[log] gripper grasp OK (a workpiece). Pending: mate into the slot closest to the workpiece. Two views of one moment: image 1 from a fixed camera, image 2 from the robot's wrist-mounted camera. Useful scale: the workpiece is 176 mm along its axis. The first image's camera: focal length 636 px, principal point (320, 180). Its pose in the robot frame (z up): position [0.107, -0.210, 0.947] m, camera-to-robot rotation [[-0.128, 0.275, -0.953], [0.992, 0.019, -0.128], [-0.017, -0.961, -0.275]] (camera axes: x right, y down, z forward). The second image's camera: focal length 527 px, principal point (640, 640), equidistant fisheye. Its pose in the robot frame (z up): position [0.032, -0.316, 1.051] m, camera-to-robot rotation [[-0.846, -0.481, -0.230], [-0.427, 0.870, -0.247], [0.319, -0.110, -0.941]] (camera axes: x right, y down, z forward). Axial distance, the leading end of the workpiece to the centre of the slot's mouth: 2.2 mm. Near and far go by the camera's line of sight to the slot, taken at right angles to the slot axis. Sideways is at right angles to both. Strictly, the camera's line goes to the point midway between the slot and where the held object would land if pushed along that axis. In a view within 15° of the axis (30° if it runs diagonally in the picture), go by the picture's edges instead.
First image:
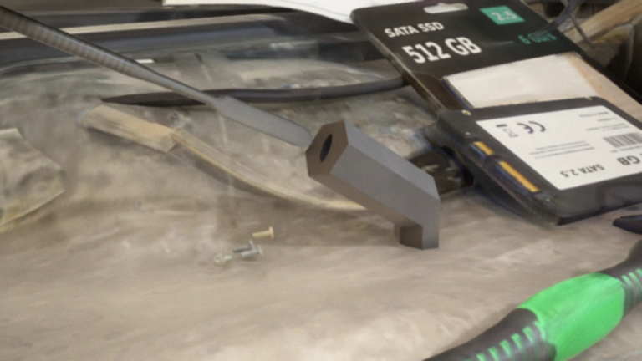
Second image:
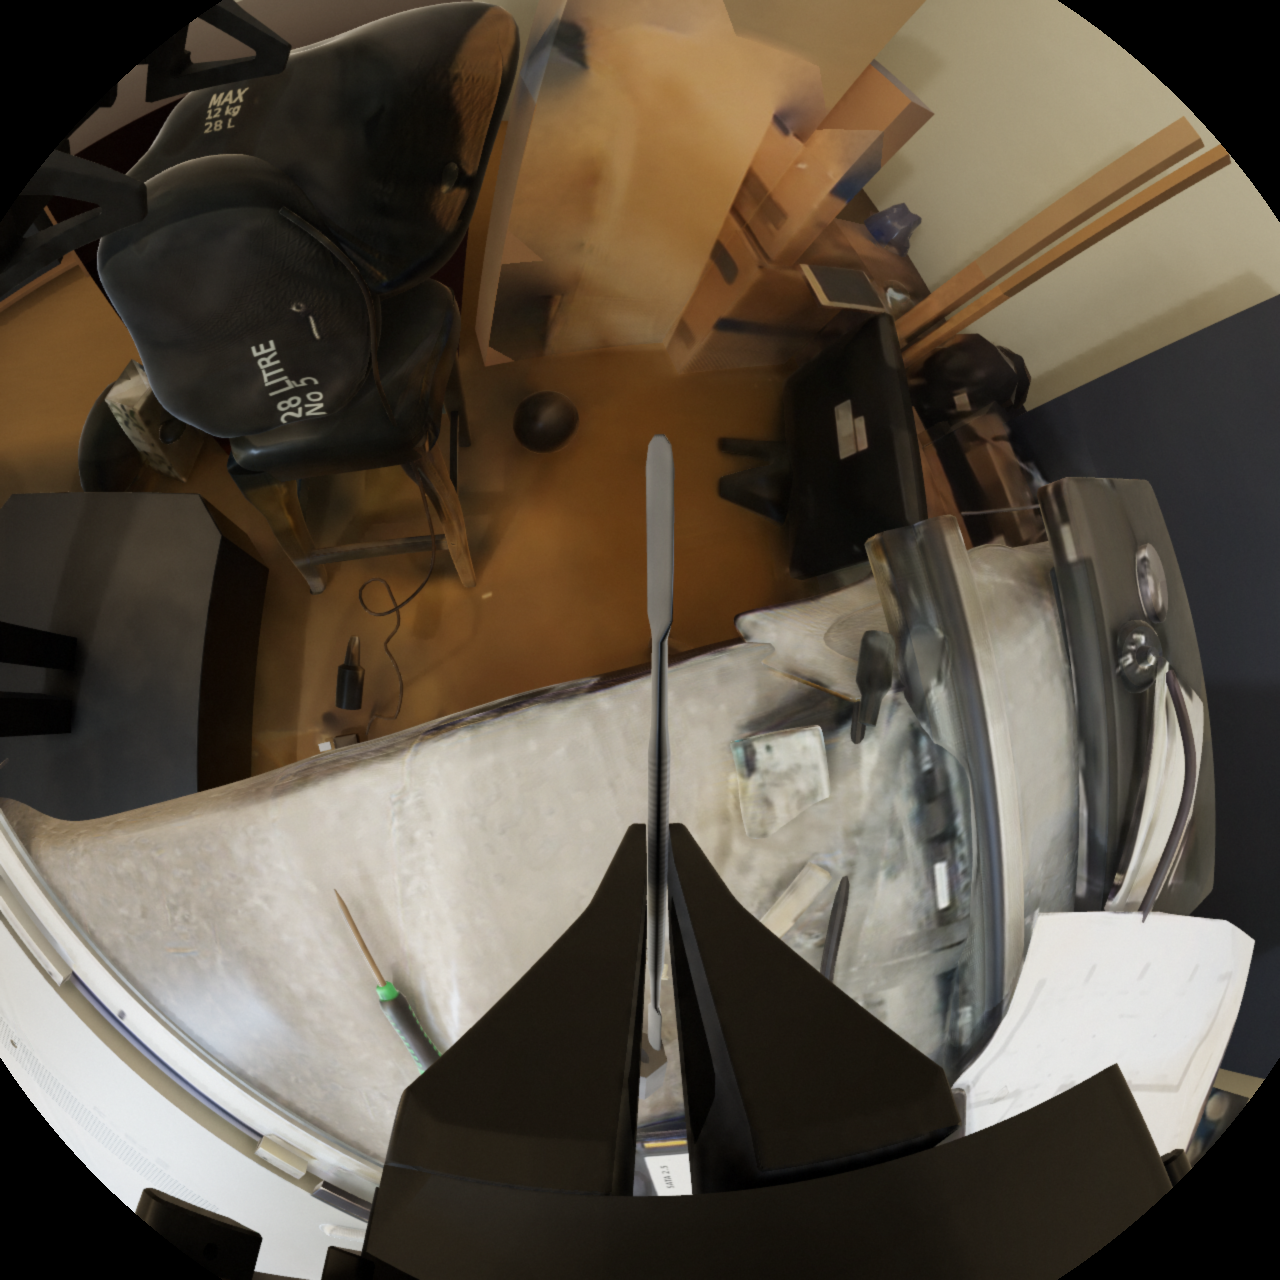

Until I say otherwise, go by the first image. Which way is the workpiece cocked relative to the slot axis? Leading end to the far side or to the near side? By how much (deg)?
1.2° to the near side
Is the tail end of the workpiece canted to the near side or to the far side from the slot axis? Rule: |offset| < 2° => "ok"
ok
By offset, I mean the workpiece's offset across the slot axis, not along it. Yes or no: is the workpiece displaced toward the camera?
No
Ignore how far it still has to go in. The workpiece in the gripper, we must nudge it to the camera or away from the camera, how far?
To the camera, 5 mm.
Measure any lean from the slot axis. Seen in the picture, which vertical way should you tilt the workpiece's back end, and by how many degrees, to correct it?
Up, 7.7°
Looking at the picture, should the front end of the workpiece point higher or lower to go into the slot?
lower
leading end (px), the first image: (311, 140)
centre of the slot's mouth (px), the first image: (326, 148)
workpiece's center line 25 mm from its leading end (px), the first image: (236, 110)
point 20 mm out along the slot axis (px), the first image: (271, 115)
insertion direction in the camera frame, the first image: [0.72, 0.40, 0.57]
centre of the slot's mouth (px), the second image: (640, 1053)
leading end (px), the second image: (654, 1047)
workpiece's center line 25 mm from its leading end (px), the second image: (654, 1015)
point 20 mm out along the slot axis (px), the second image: (640, 1036)
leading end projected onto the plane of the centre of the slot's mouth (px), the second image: (653, 1049)
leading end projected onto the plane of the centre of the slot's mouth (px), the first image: (317, 144)
